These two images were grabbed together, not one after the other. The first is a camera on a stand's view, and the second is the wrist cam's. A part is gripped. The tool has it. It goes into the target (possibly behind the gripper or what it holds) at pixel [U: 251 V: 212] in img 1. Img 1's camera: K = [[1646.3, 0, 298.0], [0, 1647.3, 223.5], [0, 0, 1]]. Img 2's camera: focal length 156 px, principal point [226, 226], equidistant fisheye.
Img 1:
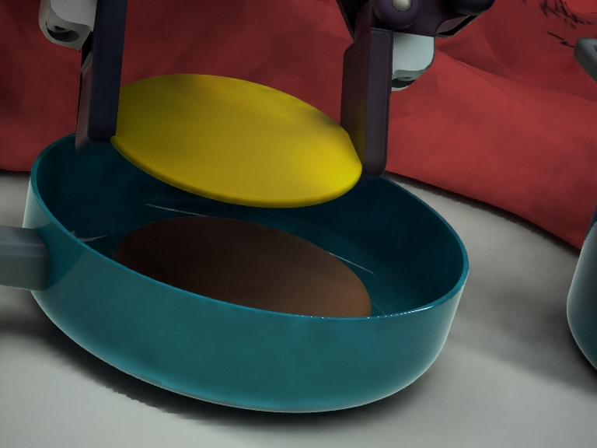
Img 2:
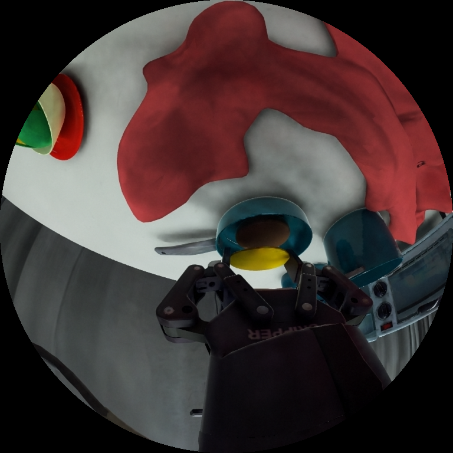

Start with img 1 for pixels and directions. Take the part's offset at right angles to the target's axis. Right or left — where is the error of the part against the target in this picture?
Left

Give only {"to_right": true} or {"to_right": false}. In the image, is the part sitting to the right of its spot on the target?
{"to_right": false}

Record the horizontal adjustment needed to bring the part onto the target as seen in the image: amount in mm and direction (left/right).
8.8 mm right

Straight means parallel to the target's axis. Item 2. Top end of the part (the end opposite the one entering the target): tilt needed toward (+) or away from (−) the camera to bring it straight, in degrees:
-5°

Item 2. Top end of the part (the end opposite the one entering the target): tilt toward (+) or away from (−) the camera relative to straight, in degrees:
5°
